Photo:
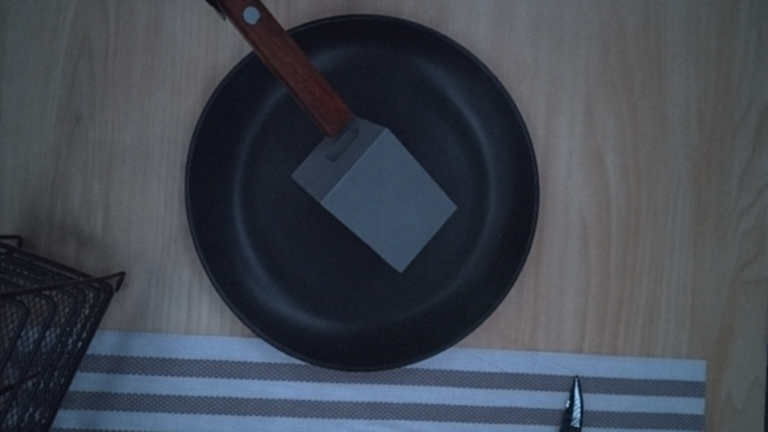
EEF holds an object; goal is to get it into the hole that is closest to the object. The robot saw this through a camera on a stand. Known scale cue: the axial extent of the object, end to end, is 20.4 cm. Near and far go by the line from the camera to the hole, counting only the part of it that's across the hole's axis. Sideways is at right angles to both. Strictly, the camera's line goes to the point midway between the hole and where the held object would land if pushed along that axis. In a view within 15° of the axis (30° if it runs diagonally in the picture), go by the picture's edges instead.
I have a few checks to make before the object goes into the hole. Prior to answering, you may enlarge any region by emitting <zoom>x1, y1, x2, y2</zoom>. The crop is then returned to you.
<zoom>190, 10, 370, 190</zoom>
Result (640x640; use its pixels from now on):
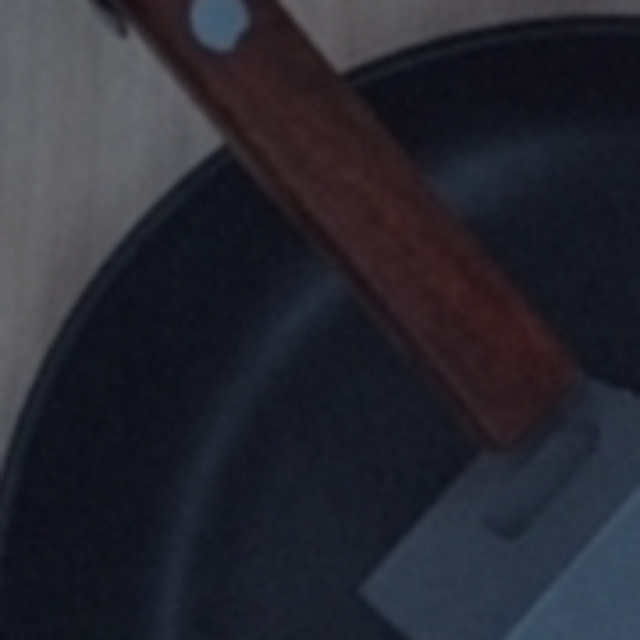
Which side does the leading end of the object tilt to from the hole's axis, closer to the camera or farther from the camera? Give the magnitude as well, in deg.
closer, 4°
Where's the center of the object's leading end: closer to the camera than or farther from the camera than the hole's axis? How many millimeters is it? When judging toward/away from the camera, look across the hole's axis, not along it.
farther, 8.6 mm
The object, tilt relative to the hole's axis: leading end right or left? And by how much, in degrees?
left, 4°
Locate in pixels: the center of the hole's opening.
(542,478)
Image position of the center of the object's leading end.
(534,413)
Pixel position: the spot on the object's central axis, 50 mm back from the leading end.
(280,104)
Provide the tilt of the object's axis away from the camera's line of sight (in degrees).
71°
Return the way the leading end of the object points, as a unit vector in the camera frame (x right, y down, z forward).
[0.57, 0.65, 0.51]
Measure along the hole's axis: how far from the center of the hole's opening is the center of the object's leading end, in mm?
3.6 mm
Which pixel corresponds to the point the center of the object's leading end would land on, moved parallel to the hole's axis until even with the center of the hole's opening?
(551,431)
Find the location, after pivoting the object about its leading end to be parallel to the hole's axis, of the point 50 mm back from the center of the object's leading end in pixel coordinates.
(260,129)
